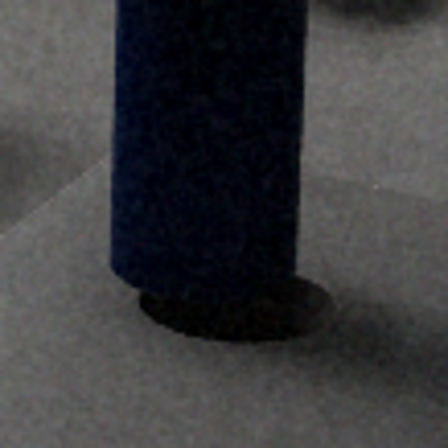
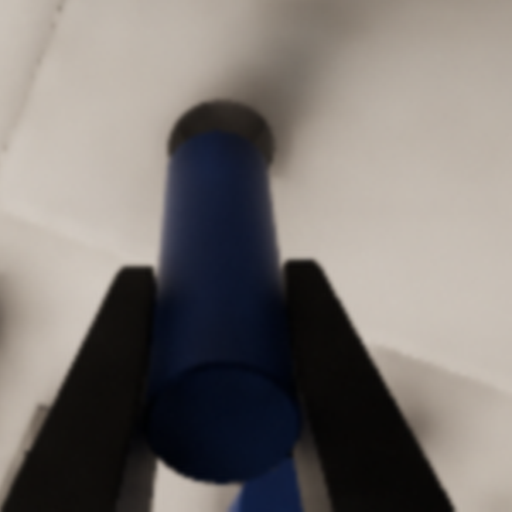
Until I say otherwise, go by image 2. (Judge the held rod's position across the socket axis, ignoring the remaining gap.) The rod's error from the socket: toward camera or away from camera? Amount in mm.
Away from camera, 3 mm.
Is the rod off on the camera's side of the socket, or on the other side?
the other side
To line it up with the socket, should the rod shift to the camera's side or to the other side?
the camera's side
